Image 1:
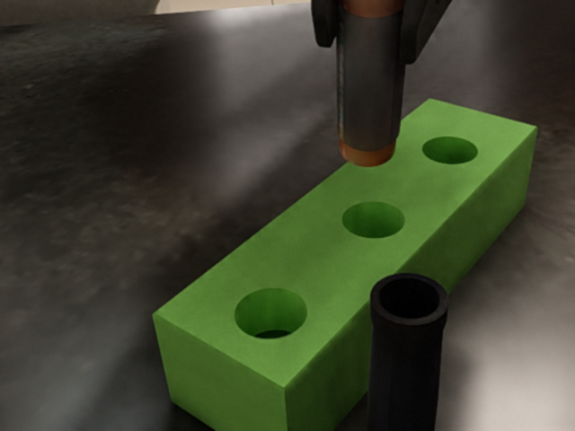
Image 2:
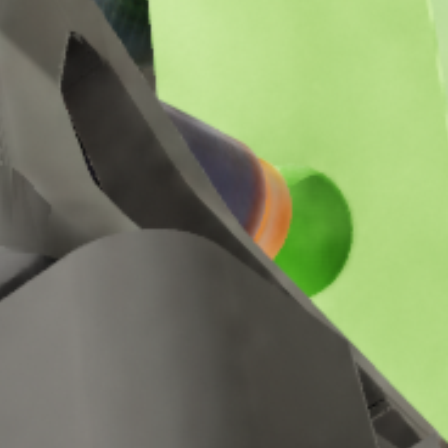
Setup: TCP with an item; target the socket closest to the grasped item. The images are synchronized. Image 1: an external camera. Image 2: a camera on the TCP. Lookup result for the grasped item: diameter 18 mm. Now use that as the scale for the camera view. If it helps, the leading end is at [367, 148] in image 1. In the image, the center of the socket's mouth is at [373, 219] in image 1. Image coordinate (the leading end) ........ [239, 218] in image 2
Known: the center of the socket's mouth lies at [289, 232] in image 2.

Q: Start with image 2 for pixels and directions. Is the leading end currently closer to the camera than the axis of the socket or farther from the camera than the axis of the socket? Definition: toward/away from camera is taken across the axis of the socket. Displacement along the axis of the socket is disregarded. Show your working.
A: Image 2: leading end at [239, 218], socket at [289, 232]
Image 1: leading end at [367, 148], socket at [373, 219]
Let g be the gap along the axis, d the offset away from image 2's camera, and s the offset downward in image 2
s ≈ -0.9 mm
In image 2 it looks 6.7 mm out along the axis: 0.36 g + 0.93 d + 0.01 s = 6.7
In image 1 it looks 21.0 mm out along the axis: 0.81 g - 0.43 d + 0.4 s = 21.0
Solving: g = 25.1 mm, d = -2.5 mm
=> Closer
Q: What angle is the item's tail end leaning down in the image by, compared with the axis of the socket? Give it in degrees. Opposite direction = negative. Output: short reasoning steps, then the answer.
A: Leading end at [239, 218]
30 mm back along its center line: [101, 157]
If it were straight, that would be at [137, 205]
The difference has a component of 42.8 px up in the image
At about 8.98 px/mm, that's 42.8 / 8.98 = 4.8 mm
Its tail end leans asin(4.8 / 30) = 9° that way, so its leading end points down in the image
=> -9
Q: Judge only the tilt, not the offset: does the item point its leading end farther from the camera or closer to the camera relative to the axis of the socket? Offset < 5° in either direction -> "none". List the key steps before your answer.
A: Leading end at [239, 218]
30 mm back along its center line: [101, 157]
If it were straight, that would be at [137, 205]
The difference has a component of 46.6 px farther from the camera
At about 7.83 px/mm, that's 46.6 / 7.83 = 6.0 mm
Its tail end leans asin(6.0 / 30) = 12° that way, so its leading end points closer to the camera
=> Closer
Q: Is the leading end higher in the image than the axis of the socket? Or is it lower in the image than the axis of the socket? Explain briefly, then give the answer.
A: Leading end at [239, 218], socket at [289, 232]
Gap along the axis ≈ 25.1 mm
Pushed straight in, it lands at [305, 227]
Its miss has a component of 6.6 px up in the image
Scale that way ≈ 6.97 px/mm
Offset = 6.6 / 6.97 = 0.9 mm
=> Higher
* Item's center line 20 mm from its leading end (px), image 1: [369, 96]
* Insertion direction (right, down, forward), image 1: [0.05, 0.81, 0.58]
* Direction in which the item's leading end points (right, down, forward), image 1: [0.06, 0.64, 0.77]
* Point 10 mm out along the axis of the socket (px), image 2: [264, 229]
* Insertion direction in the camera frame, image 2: [0.33, 0.26, 0.91]
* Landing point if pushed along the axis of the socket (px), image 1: [366, 217]
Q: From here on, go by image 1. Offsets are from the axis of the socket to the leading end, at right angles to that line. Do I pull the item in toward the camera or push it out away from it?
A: Pull it in toward the camera, 1.1 mm.
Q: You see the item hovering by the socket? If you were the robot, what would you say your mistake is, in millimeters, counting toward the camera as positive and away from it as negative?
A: -1.1 mm
